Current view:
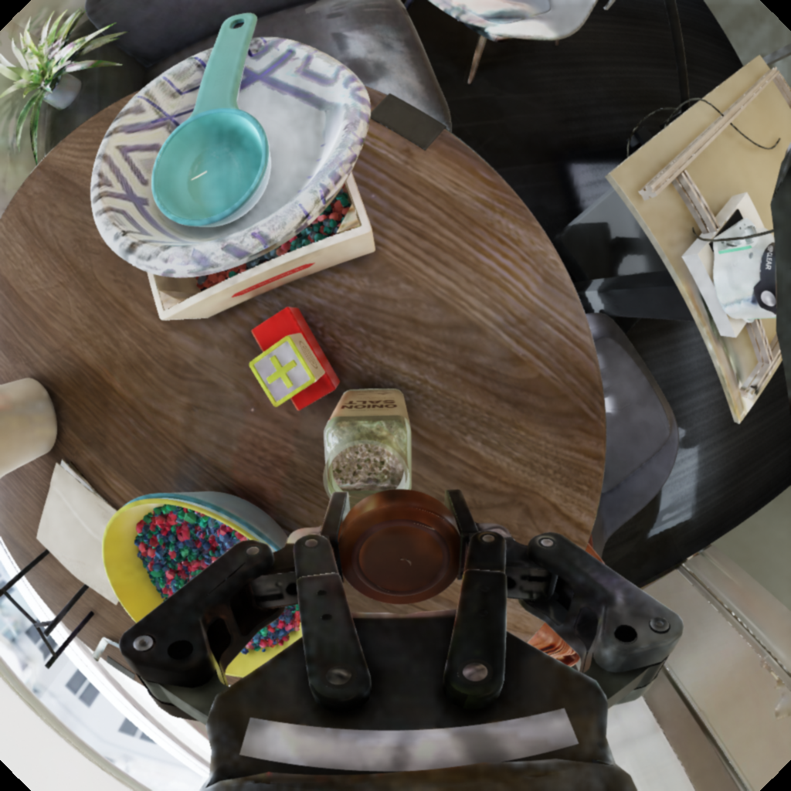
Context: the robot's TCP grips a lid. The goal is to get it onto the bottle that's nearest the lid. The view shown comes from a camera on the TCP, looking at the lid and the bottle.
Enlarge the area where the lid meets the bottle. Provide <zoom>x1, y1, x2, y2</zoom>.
<zoom>320, 400, 540, 620</zoom>
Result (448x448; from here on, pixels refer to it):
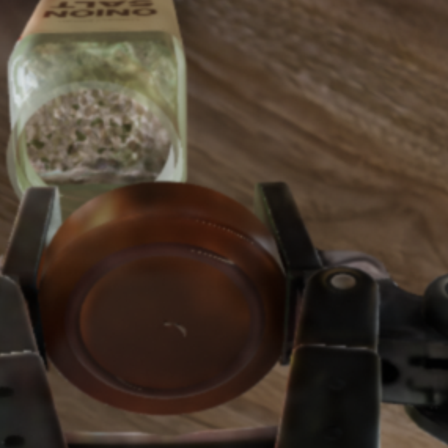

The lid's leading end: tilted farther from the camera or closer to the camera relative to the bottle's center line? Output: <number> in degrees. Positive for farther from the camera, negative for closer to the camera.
1

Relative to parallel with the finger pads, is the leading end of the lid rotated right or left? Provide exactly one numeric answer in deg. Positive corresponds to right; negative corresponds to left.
0

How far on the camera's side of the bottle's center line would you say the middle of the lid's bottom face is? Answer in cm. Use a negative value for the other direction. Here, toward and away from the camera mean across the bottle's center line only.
-1.04

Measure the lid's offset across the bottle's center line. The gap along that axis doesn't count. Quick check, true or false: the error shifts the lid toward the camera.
False

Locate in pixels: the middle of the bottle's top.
(94, 164)

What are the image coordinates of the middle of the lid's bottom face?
(163, 287)

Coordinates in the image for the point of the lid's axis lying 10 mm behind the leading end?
(164, 319)

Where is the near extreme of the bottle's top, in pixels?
(94, 79)

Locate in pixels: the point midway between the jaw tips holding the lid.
(157, 218)

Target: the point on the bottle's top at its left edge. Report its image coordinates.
(5, 160)

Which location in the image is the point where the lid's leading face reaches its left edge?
(40, 283)

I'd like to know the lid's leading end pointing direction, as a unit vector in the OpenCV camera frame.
[-0.02, -0.20, 0.98]

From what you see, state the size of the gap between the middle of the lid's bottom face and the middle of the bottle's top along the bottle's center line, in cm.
3.17

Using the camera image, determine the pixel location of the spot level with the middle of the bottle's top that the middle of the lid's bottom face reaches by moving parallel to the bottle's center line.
(158, 207)
